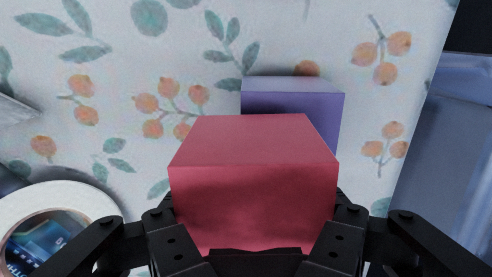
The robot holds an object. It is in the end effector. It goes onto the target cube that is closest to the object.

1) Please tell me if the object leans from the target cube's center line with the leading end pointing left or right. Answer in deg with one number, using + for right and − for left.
0
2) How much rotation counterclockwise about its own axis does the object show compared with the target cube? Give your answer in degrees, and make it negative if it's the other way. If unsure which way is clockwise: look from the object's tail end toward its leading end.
3
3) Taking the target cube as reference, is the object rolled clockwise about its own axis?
No
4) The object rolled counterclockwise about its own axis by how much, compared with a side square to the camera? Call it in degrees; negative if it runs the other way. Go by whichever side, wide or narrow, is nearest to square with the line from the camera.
0
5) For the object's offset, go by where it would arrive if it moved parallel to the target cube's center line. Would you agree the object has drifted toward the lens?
No
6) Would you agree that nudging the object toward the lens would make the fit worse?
No
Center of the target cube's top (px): (289, 140)
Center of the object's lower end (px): (252, 162)
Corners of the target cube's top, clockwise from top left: (240, 90), (346, 92), (331, 183), (239, 182)
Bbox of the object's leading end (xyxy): [197, 112, 305, 204]
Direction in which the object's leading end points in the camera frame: [0.01, -0.37, 0.93]
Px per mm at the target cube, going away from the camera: 1.3
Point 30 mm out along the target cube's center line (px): (296, 159)
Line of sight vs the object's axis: 27°
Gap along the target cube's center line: 10.7 mm
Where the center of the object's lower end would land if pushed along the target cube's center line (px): (252, 155)
